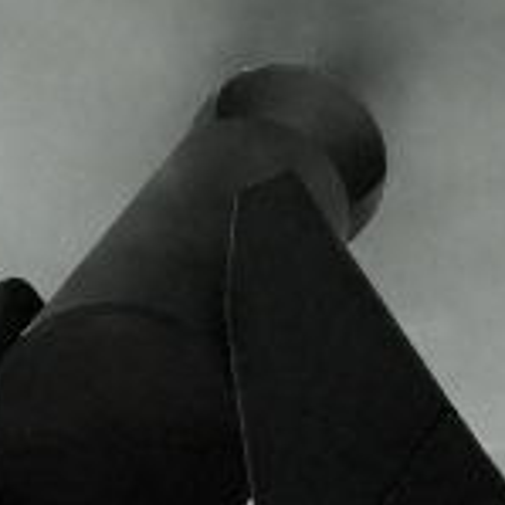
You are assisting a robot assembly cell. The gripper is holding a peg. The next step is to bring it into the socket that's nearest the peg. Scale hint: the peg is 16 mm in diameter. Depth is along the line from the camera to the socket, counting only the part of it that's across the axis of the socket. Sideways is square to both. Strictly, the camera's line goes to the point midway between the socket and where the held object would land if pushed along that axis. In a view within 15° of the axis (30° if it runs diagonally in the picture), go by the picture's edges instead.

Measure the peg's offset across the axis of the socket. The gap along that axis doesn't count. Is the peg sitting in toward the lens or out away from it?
out
